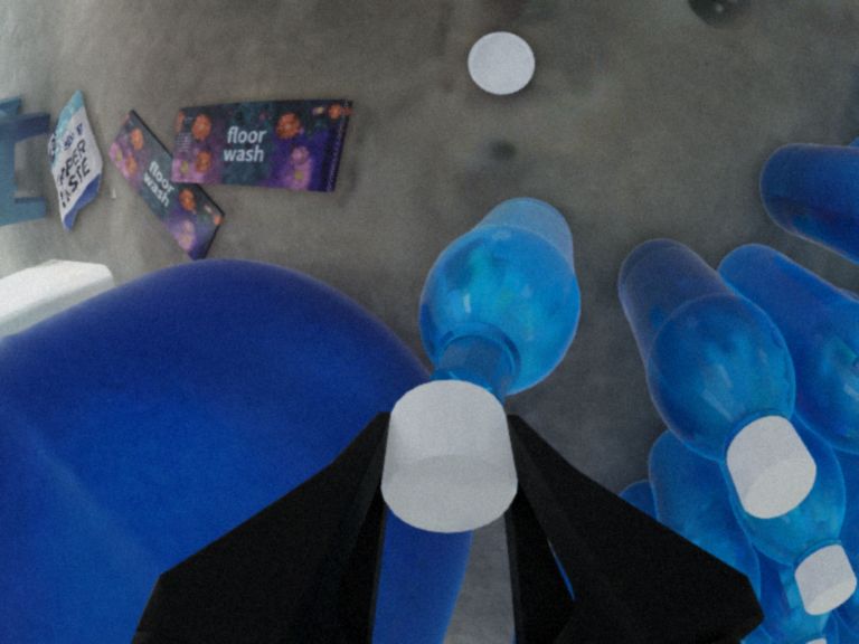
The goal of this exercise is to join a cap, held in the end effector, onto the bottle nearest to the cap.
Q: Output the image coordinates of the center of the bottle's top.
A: x=462, y=400
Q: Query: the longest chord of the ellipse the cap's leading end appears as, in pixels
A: 117 px
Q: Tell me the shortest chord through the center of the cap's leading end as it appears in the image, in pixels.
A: 86 px
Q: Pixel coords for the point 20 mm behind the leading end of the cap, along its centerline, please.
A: x=449, y=484
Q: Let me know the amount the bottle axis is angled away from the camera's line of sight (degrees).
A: 34.6 degrees
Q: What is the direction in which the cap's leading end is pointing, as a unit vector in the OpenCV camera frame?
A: [0.02, -0.48, 0.88]
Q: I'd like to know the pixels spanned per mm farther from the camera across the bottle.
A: 2.7
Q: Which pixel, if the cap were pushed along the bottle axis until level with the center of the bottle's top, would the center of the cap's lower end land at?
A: x=465, y=387
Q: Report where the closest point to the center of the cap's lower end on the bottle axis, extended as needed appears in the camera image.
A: x=444, y=440
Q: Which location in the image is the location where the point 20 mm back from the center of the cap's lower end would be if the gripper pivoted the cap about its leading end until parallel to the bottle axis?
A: x=425, y=476
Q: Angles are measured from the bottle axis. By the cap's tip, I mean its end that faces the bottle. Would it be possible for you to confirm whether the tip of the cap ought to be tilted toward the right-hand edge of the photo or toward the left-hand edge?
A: It ought to be tilted toward the right-hand edge.
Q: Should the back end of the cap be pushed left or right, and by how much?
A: Left, 16.7°
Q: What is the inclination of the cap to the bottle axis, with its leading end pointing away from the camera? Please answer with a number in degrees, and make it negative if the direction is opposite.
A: -1.1
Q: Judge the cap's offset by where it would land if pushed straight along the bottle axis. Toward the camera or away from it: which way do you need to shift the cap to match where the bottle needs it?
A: Away
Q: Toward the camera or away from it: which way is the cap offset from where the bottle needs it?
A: Toward
